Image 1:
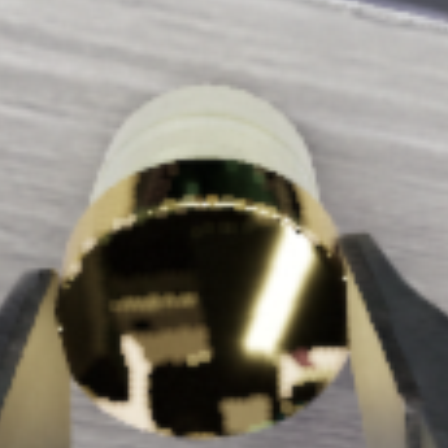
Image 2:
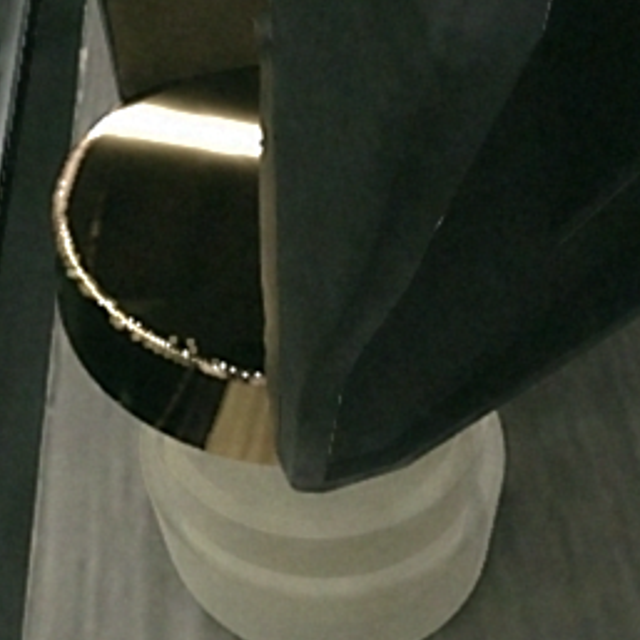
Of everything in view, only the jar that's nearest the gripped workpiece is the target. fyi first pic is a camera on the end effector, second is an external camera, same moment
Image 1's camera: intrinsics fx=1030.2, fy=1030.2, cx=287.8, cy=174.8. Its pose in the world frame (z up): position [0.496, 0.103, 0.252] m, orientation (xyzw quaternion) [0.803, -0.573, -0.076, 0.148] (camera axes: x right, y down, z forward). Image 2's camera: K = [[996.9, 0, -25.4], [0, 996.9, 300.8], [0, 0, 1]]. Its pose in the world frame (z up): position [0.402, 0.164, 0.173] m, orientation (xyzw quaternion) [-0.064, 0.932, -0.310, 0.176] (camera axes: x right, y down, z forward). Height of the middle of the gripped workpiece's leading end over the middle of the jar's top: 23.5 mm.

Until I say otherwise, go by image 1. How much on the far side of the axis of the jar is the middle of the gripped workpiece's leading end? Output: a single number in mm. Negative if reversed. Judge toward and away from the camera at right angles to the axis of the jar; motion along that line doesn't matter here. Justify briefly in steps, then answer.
Image 1: leading end at [206, 279], jar at [203, 249]
Image 2: leading end at [270, 286], jar at [307, 384]
Let g be the gap along the axis, d the offset away from image 1's camera, and s the offset to the right in image 1
s ≈ 0.9 mm
In image 1 it looks 5.8 mm out along the axis: 0.39 g + 0.92 d = 5.8
In image 2 it looks 12.9 mm out along the axis: 0.54 g + 0.12 d + 0.83 s = 12.9
Solving: g = 23.3 mm, d = -3.6 mm
So: -3.6
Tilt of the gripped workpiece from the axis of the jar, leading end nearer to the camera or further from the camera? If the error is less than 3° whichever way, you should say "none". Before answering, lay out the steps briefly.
Leading end at [206, 279]
10 mm back along its center line: [206, 311]
If it were straight, that would be at [204, 302]
The difference has a component of 9.4 px further from the camera
At about 4.84 px/mm, that's 9.4 / 4.84 = 1.9 mm
Its back end leans asin(1.9 / 10) = 11° that way, so its leading end points nearer to the camera
So: Nearer
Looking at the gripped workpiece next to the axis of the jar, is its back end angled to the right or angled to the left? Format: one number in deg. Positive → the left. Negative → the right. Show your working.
Leading end at [206, 279]
10 mm back along its center line: [206, 311]
If it were straight, that would be at [204, 302]
The difference has a component of 2.8 px to the right
At about 5.36 px/mm, that's 2.8 / 5.36 = 0.5 mm
Its back end leans asin(0.5 / 10) = 3° that way, so its leading end points to the left
So: -3
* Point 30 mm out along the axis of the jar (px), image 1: [199, 311]
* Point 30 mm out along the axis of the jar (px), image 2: [298, 254]
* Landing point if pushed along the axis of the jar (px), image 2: [280, 383]
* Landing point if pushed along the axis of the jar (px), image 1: [209, 234]
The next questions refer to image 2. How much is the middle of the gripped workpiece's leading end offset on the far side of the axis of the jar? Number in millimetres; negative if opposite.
0.5
